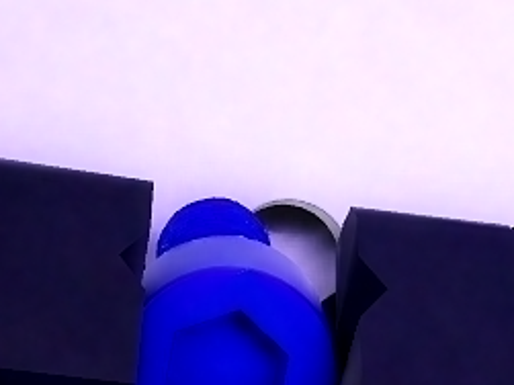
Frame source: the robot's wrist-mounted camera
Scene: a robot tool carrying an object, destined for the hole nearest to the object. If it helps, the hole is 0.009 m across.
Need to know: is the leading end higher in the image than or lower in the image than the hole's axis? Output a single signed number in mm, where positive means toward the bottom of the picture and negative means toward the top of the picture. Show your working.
Leading end at x=214, y=253, hole at x=288, y=262
Gap along the axis ≈ 3.3 mm
Pushed straight in, it lands at x=214, y=253
Its miss has a component of 9.2 px toward the top of the picture
Scale that way ≈ 13.75 px/mm
Offset = 9.2 / 13.75 = 0.7 mm
=> -0.7
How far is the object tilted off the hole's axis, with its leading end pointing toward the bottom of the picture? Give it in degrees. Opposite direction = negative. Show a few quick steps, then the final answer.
Leading end at x=214, y=253
20 mm back along its center line: x=224, y=331
If it were straight, that would be at x=210, y=255
The difference has a component of 77.1 px toward the bottom of the picture
At about 16.38 px/mm, that's 77.1 / 16.38 = 4.7 mm
Its tail end leans asin(4.7 / 20) = 14° that way, so its leading end points toward the top of the picture
=> -14
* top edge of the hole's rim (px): x=288, y=200
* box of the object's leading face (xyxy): [156, 197, 271, 308]
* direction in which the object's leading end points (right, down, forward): [-0.04, -0.13, 0.99]
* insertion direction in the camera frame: [0.00, 0.10, 0.99]
